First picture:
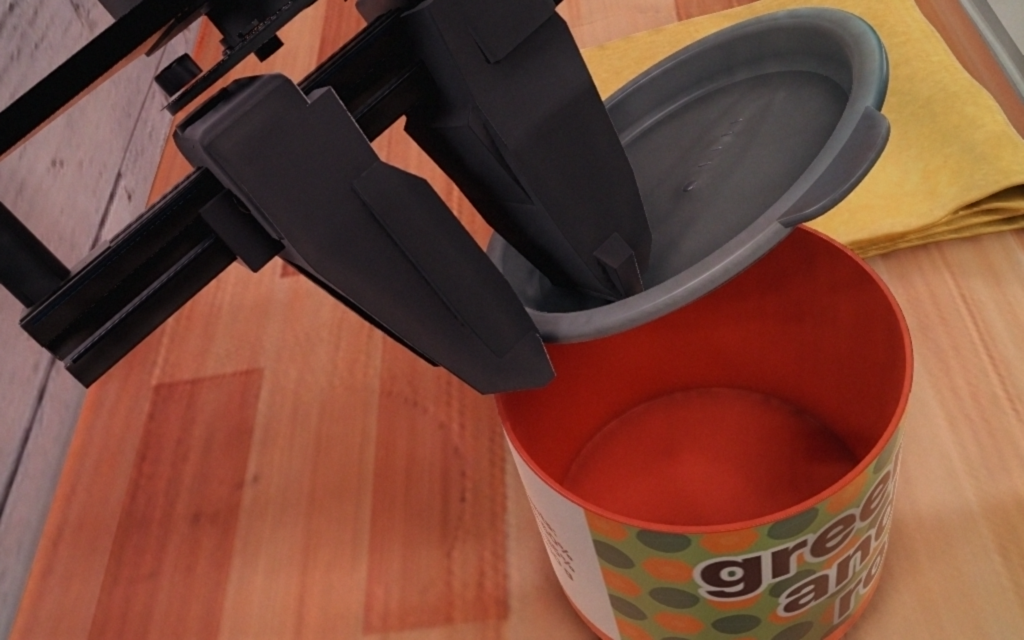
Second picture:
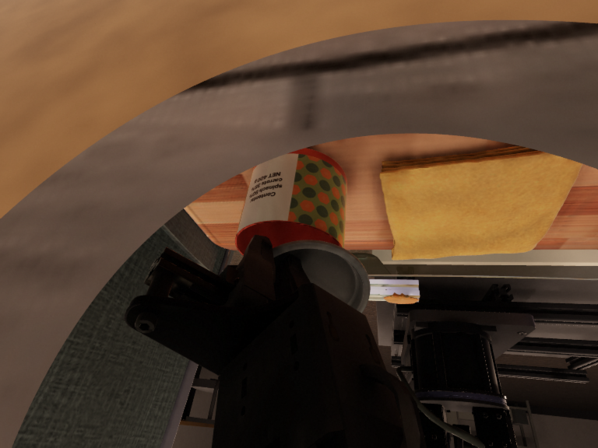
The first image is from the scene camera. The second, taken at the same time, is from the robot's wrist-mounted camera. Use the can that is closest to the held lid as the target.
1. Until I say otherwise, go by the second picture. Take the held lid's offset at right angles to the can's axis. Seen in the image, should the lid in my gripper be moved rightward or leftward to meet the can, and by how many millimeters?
Leftward, 13 mm
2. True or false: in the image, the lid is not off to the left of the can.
True
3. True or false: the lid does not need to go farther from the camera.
False
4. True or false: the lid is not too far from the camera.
True
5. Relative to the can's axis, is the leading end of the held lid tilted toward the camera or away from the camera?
away
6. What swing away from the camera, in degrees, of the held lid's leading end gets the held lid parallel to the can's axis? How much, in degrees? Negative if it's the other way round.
-28
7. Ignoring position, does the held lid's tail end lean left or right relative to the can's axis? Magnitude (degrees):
right, 5°
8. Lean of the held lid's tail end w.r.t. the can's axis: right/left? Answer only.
right
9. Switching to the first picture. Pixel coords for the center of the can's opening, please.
[693, 348]
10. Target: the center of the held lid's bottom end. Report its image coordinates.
[683, 193]
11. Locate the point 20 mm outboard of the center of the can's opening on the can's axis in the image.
[683, 258]
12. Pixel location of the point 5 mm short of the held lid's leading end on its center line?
[666, 169]
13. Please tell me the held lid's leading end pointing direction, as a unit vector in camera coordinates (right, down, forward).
[0.60, 0.66, 0.46]
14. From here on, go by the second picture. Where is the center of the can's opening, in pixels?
[288, 251]
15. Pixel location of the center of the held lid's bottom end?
[307, 286]
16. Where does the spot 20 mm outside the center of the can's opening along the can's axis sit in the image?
[284, 283]
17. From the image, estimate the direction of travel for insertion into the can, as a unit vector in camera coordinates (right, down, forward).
[0.12, -0.83, 0.54]
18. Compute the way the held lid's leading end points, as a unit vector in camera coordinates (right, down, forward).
[0.00, -0.50, 0.87]
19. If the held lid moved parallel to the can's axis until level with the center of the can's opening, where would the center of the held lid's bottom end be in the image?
[310, 252]
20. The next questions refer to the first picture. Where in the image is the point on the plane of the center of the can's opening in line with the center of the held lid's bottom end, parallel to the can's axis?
[693, 287]
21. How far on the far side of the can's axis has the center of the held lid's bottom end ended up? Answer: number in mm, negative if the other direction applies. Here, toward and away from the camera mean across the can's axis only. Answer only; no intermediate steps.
13
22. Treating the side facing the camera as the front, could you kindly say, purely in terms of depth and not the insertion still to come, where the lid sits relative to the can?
Behind it
